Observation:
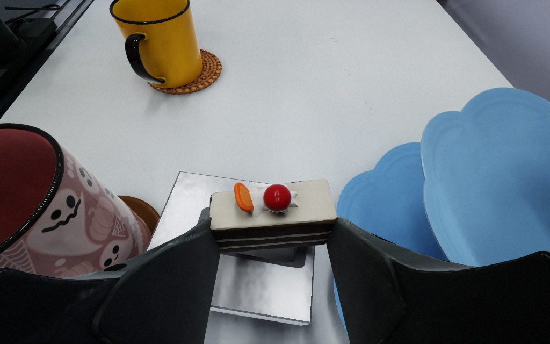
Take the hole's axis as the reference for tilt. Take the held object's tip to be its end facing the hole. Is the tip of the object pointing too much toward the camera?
Yes
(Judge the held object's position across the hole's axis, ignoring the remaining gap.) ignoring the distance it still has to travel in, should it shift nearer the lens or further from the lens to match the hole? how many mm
further from the lens, 6.5 mm
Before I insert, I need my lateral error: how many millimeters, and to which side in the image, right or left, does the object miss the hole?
14.3 mm, right
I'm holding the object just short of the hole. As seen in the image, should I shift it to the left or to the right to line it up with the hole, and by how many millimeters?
To the left, 14.3 mm
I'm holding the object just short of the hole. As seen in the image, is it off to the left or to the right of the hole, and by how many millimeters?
To the right, 14.3 mm
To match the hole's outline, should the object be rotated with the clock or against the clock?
with
